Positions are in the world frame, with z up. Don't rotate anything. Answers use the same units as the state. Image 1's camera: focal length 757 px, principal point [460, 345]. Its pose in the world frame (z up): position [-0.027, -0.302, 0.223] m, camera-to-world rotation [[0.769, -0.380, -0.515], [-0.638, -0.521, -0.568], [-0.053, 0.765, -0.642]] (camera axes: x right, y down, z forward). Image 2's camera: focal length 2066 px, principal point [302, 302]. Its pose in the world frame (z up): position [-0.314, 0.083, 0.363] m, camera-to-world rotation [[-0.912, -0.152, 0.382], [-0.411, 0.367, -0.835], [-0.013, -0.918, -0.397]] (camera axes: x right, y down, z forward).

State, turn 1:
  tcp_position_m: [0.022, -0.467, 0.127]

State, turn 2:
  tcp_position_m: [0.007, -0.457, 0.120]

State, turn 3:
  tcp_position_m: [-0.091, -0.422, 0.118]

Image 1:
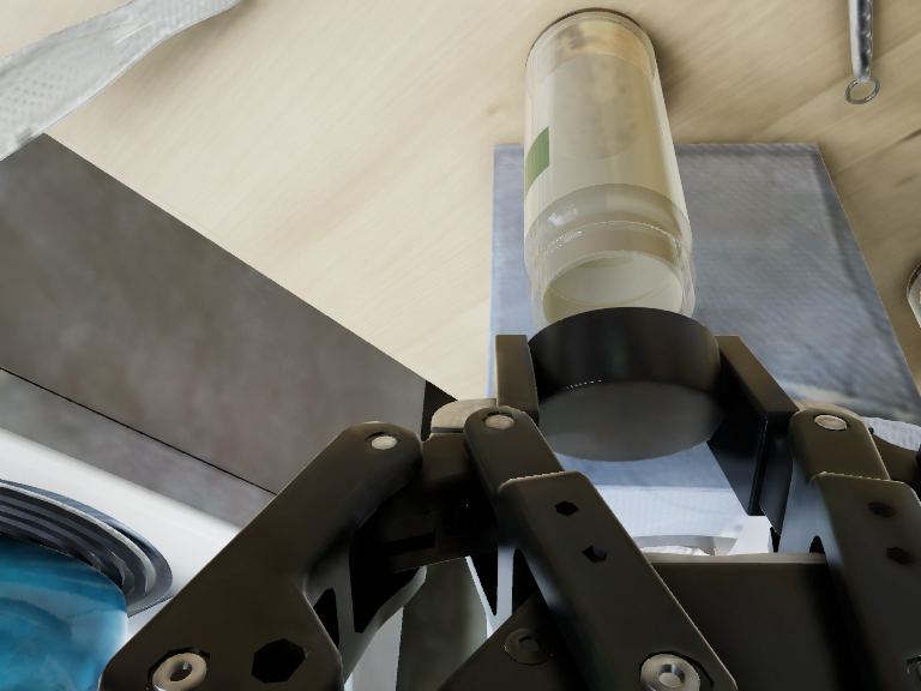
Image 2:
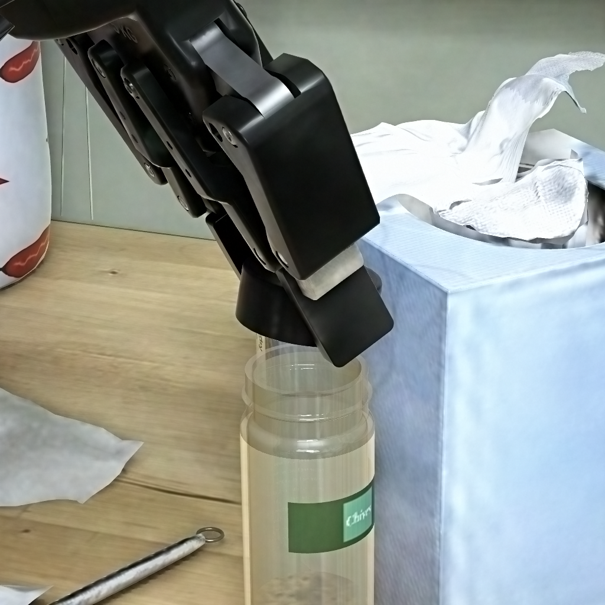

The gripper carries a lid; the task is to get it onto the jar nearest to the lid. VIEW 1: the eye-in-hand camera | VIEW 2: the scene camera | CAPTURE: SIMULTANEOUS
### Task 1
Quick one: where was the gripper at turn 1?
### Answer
[0.022, -0.467, 0.127]

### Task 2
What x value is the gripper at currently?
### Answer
-0.091

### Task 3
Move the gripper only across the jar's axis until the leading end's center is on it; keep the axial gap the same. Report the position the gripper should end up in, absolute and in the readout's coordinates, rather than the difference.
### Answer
[-0.091, -0.422, 0.118]

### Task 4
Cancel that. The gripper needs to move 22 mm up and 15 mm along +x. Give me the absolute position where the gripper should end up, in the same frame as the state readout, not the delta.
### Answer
[-0.076, -0.422, 0.140]
